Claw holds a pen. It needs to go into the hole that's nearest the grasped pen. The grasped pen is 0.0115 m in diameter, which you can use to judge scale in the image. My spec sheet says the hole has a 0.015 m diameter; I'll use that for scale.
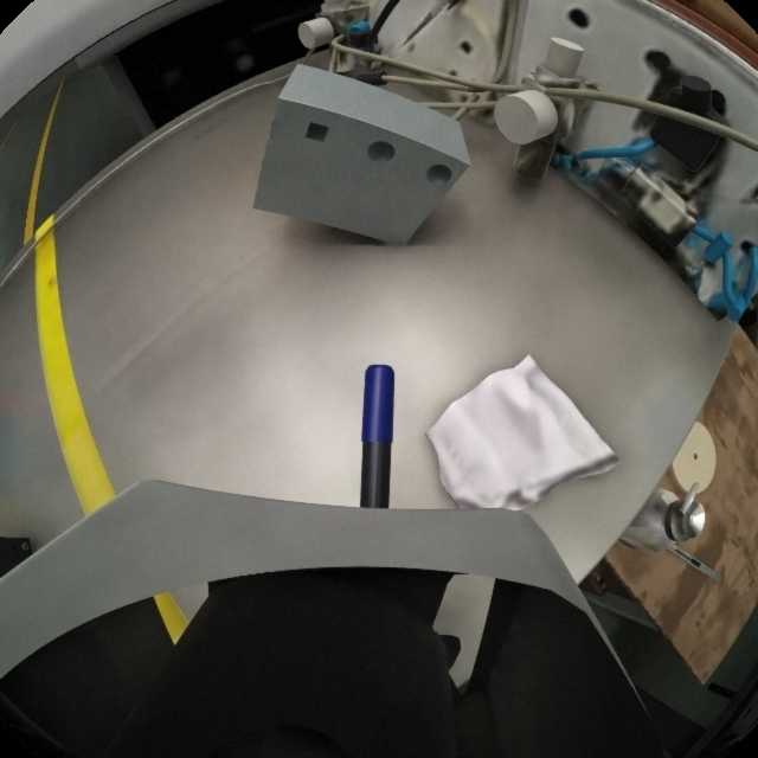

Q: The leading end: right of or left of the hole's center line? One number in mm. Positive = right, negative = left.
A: 2.2
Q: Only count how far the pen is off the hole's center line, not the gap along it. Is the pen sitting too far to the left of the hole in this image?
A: No
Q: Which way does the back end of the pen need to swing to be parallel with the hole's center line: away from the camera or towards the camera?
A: towards
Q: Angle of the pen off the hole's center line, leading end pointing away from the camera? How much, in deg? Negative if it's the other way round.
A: -7
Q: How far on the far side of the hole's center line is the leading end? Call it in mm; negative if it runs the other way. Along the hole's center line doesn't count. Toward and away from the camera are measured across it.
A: 6.8
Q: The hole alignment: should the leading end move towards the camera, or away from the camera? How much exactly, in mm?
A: towards, 6.8 mm
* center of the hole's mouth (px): (381, 152)
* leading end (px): (380, 367)
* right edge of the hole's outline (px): (395, 152)
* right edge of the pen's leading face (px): (394, 367)
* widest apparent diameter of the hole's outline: 28 px
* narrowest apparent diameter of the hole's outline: 21 px
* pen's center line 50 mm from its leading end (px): (374, 501)
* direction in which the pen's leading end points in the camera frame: [0.04, -0.98, 0.20]
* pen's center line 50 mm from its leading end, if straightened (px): (376, 503)
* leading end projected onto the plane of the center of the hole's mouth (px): (384, 161)
